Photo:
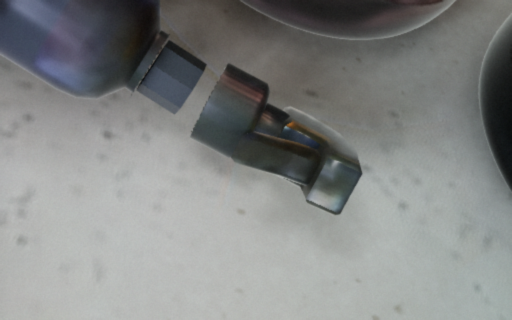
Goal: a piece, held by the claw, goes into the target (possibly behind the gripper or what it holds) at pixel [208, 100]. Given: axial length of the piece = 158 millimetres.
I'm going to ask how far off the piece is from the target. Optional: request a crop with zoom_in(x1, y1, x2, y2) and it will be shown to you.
zoom_in(0, 0, 290, 290)
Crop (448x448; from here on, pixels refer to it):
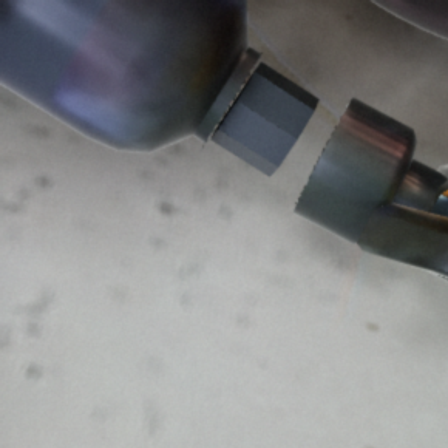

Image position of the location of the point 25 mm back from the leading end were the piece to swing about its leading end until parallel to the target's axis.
(196, 86)

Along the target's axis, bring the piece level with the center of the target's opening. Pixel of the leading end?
(323, 153)

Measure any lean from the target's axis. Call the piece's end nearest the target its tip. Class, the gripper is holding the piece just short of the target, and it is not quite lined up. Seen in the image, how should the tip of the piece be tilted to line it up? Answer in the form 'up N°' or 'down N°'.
up 5°

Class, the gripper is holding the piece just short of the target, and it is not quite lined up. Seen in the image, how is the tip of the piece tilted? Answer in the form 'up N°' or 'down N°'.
down 5°

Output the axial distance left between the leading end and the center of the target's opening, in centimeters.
0.7

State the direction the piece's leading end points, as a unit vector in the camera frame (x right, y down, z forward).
[0.83, 0.53, 0.17]

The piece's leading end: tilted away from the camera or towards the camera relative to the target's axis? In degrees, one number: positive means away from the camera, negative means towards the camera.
6

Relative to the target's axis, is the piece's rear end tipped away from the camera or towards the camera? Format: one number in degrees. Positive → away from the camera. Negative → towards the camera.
-6

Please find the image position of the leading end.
(294, 138)

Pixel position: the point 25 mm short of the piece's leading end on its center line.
(200, 77)

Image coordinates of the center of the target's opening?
(322, 154)
